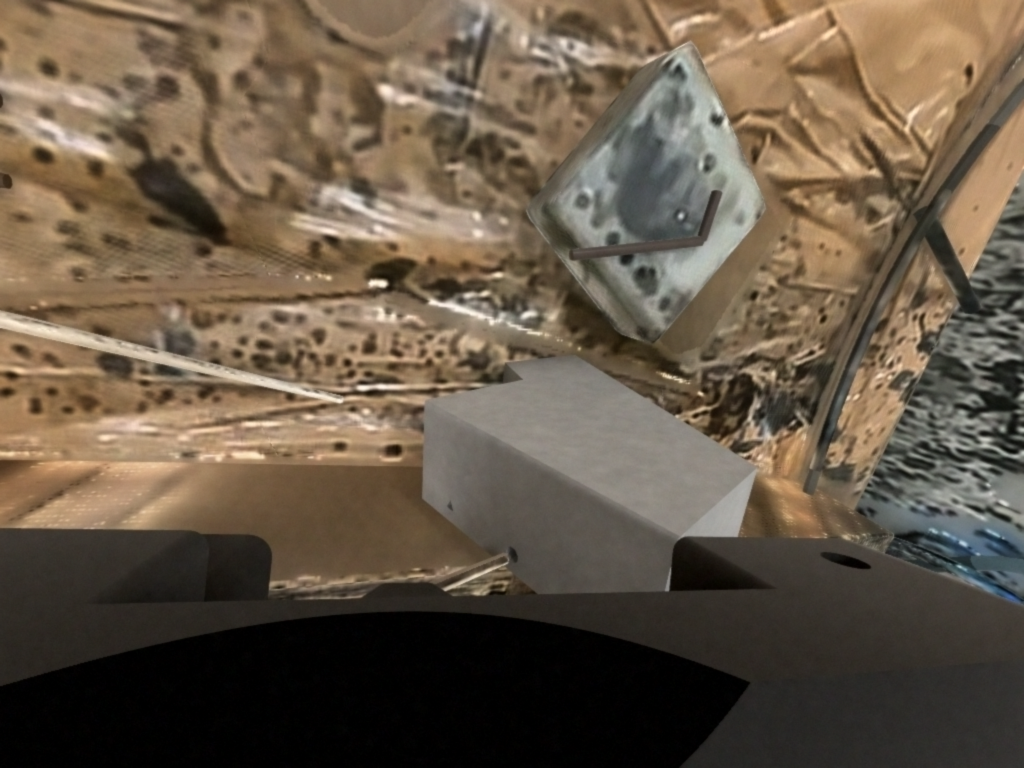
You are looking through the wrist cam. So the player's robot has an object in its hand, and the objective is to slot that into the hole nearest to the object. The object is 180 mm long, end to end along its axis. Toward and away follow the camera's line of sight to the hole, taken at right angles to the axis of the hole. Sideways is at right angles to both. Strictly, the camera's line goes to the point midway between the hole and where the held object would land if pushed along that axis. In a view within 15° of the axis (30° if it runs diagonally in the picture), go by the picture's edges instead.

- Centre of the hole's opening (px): [511, 554]
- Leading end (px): [507, 557]
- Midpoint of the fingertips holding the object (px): [405, 605]
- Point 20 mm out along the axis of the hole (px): [459, 586]
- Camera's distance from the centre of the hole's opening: 13.8 cm
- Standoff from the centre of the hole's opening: 1.6 mm
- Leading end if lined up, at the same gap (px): [508, 557]
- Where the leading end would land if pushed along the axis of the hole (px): [511, 555]
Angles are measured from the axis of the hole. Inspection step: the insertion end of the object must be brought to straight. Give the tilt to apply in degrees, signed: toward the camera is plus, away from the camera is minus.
-9°
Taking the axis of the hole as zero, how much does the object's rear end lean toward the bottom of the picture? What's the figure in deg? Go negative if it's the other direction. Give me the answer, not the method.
-7
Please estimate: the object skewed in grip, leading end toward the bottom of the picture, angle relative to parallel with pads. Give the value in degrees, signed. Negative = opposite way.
-13
